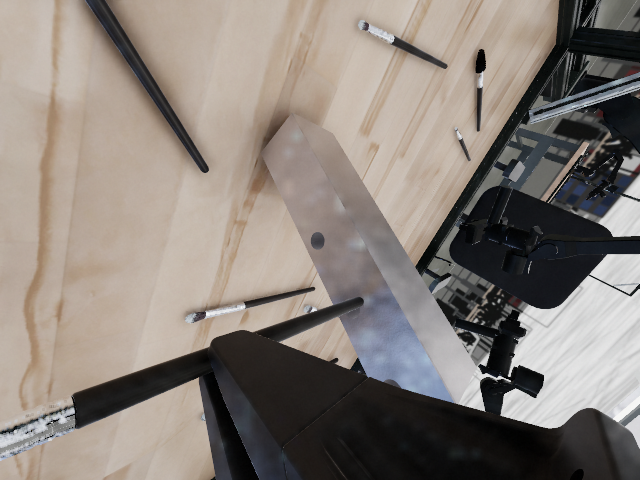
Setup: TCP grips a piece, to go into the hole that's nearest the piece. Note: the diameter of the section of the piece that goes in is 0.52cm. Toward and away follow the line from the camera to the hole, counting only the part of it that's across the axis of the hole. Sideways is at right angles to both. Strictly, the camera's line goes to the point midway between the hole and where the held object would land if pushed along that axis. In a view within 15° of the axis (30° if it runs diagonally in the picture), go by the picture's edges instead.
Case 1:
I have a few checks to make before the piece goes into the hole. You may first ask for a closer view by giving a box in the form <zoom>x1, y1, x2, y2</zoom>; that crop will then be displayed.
<zoom>300, 250, 400, 350</zoom>
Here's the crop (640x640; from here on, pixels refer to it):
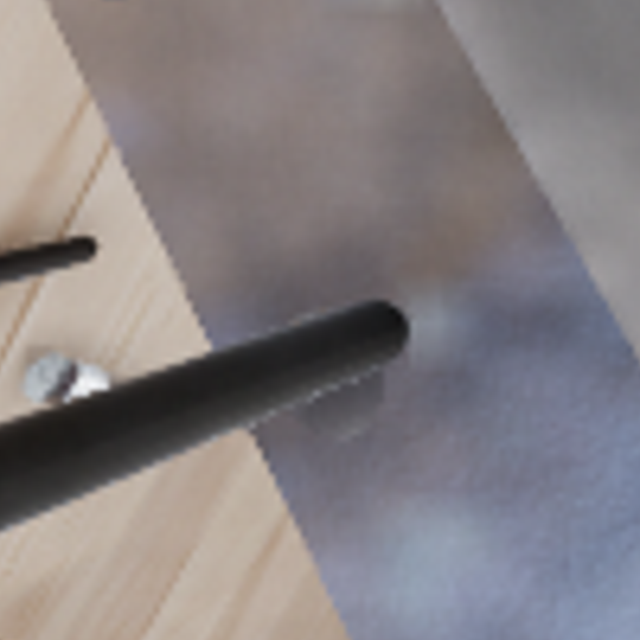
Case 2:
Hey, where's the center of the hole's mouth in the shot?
[327, 374]
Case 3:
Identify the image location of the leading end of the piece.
[392, 325]
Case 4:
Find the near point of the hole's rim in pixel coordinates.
[378, 356]
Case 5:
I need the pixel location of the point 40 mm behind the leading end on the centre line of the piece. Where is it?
[44, 461]
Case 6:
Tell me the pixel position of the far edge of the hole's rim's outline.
[279, 392]
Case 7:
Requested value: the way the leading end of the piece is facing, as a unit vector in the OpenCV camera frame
[0.62, -0.02, 0.78]
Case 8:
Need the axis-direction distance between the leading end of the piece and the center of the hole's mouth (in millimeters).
3.0 mm
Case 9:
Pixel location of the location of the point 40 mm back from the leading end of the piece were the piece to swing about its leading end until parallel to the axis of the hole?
[41, 447]
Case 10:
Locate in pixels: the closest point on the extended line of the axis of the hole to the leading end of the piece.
[307, 382]
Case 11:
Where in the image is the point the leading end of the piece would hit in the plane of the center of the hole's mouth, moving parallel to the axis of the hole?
[412, 318]
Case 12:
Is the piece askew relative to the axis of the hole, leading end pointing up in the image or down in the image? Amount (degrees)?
Up, 1.1°
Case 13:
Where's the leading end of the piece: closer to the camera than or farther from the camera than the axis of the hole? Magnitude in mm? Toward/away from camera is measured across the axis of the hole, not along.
Closer, 9.3 mm
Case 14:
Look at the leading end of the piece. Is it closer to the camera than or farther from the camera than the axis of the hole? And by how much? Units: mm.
Closer, 9.3 mm
